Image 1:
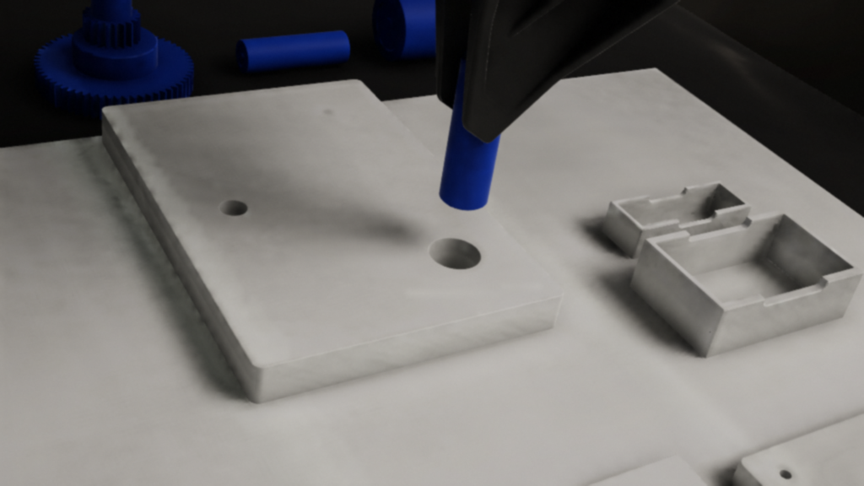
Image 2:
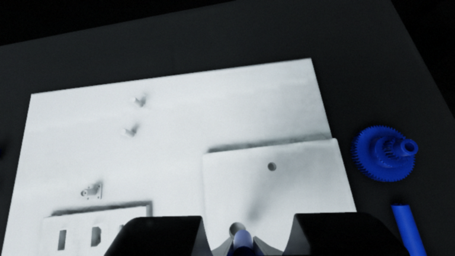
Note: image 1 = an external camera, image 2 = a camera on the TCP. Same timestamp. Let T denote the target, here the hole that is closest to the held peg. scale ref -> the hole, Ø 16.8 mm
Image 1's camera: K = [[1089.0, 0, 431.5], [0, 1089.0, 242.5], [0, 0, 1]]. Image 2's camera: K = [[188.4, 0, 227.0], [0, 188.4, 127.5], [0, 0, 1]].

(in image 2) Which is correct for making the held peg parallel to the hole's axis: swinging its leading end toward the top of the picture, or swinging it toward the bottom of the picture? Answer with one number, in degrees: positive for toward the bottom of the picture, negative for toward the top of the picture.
-1

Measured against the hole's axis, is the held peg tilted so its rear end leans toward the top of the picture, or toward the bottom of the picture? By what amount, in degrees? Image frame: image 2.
Up, 1 degree

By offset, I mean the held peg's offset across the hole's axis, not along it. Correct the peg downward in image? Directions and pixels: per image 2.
No

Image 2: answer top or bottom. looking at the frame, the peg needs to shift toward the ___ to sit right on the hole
top

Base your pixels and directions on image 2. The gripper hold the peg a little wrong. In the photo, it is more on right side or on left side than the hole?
Right side
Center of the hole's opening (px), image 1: (454, 253)
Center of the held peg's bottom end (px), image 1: (463, 197)
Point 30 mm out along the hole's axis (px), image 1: (470, 174)
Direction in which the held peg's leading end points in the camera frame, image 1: [-0.13, 0.81, 0.58]
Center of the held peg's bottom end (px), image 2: (243, 239)
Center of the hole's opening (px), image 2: (237, 231)
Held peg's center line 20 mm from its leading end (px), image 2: (243, 246)
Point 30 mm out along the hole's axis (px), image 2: (237, 240)
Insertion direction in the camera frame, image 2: [0.06, 0.26, 0.96]
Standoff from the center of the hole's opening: 18.2 mm
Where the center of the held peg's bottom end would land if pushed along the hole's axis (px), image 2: (242, 233)
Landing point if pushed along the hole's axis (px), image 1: (453, 243)
